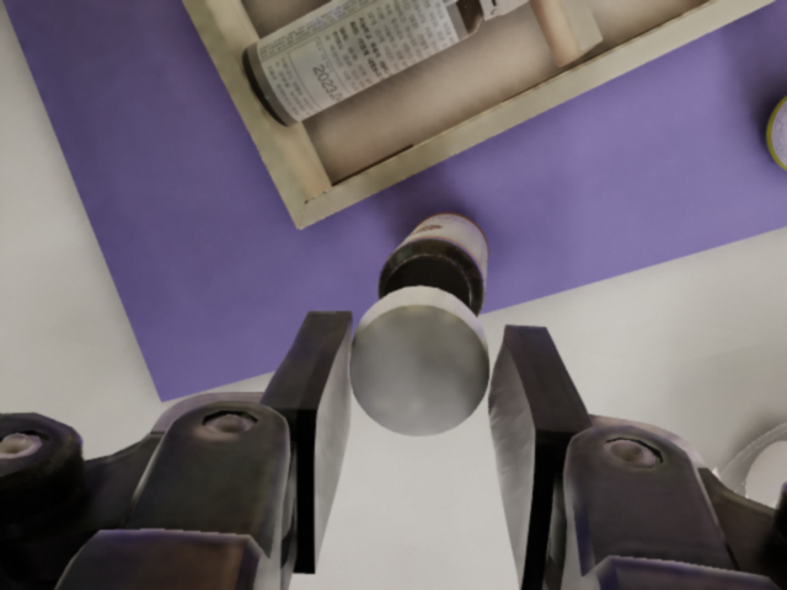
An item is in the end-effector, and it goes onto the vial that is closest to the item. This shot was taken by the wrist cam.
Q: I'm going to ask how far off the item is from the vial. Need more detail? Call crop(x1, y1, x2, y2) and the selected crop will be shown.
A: crop(310, 200, 540, 430)
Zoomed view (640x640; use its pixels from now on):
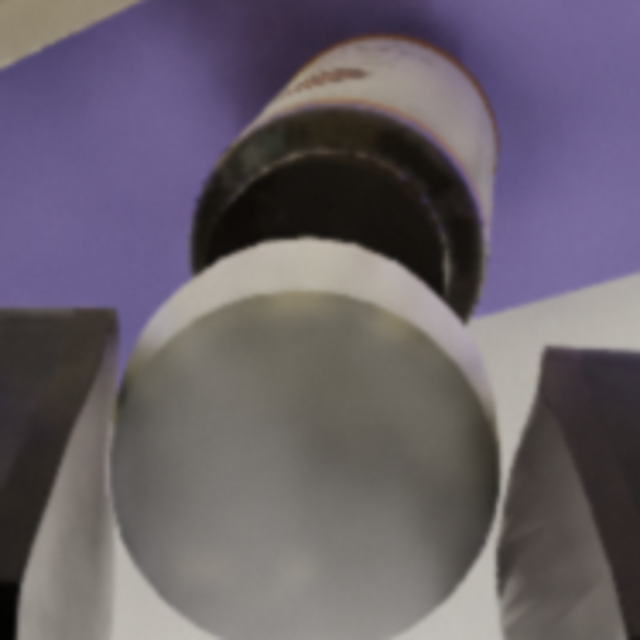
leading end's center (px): (306, 403)
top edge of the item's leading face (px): (308, 236)
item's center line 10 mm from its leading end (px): (303, 458)
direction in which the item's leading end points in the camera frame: [0.06, -0.23, 0.97]

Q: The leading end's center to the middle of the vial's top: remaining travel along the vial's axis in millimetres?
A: Hard to tell when looking along the axis: probably 24 to 39 mm. A side view would settle it.
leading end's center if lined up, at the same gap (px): (277, 387)
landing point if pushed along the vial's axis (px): (346, 294)
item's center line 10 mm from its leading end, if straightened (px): (287, 455)

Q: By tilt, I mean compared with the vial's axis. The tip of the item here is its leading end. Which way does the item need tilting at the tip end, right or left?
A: Right

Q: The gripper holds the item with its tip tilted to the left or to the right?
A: The tip is tilted to the left.

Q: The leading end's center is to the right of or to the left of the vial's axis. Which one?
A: right

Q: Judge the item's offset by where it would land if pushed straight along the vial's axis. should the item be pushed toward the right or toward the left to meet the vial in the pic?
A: toward the left

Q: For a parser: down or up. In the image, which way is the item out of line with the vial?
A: down
